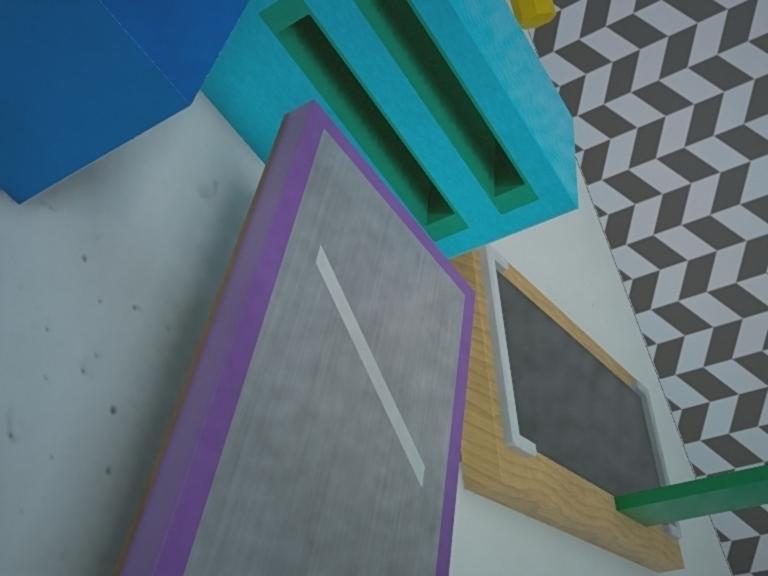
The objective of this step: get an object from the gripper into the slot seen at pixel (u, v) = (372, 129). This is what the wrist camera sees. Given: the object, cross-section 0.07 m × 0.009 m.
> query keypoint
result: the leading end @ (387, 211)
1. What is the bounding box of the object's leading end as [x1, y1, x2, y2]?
[283, 97, 476, 302]

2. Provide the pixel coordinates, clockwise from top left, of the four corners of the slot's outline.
(277, 33), (309, 13), (455, 213), (425, 226)

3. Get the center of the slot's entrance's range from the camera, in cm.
23.1 cm

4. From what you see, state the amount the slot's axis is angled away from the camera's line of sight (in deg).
35

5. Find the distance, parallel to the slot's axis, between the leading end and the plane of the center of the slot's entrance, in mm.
32 mm

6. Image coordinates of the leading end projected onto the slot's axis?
(355, 204)

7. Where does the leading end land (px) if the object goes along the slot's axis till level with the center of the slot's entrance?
(402, 136)

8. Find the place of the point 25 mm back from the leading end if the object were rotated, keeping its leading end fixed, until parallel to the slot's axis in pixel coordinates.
(374, 281)

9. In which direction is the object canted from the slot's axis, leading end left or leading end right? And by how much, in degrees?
0°

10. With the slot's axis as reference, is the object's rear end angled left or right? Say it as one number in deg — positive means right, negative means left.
0

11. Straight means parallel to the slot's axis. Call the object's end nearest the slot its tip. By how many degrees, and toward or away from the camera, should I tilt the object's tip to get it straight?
3 degrees, away from the camera.

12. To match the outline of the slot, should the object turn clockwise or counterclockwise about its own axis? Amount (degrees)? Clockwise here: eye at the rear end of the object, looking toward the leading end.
1° clockwise

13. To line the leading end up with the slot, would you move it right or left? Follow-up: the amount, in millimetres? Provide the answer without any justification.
8 mm left

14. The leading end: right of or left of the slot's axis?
Right
